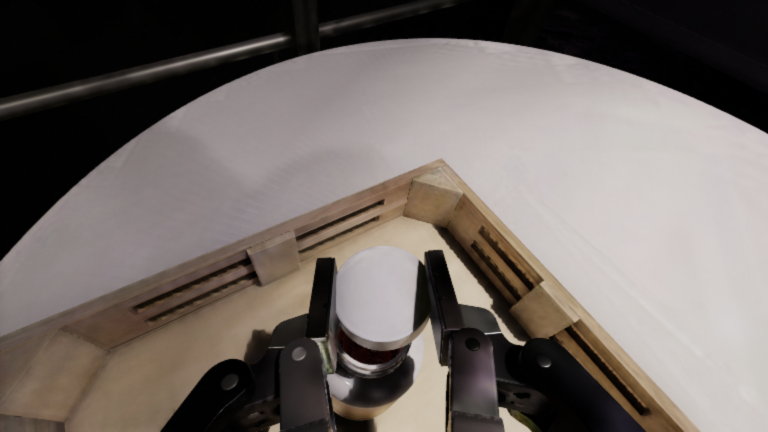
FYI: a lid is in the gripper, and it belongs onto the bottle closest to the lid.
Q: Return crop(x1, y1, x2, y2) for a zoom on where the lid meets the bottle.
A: crop(290, 240, 470, 420)
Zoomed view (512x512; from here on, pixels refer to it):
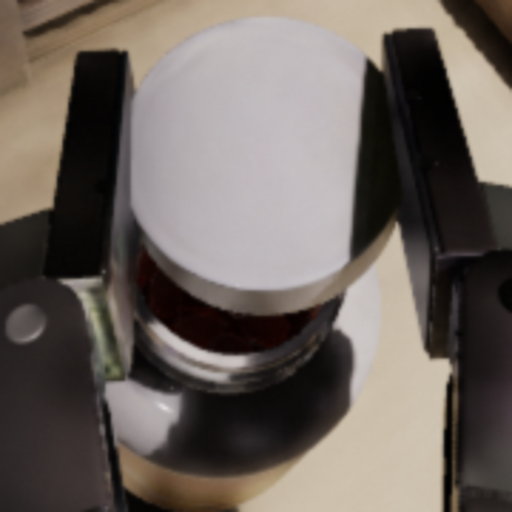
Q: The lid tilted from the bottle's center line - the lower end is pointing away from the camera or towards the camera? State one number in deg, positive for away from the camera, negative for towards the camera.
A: 2.4
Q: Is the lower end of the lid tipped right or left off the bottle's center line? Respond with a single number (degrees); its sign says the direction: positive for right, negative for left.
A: 7.7
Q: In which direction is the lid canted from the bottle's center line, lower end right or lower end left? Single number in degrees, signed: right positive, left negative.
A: 7.7
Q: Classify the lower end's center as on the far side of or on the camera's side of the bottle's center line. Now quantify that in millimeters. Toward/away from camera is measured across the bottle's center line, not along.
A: 7.5 mm to the far side
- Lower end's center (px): (265, 172)
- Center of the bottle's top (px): (235, 245)
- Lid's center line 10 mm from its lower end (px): (263, 144)
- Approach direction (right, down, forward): [-0.11, 0.58, 0.81]
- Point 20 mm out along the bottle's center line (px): (248, 198)
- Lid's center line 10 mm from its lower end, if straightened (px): (273, 144)
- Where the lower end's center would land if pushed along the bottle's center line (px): (256, 201)
